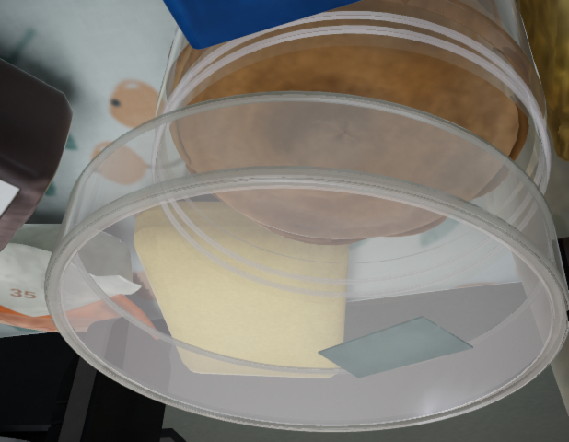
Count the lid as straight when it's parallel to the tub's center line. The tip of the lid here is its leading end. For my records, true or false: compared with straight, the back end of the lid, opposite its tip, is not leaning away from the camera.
False
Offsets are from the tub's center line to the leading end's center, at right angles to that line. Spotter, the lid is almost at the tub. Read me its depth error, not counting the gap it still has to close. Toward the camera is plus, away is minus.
+7.2 mm
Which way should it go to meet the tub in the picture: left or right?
Right
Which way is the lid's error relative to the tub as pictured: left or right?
Left
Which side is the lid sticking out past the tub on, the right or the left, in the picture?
left
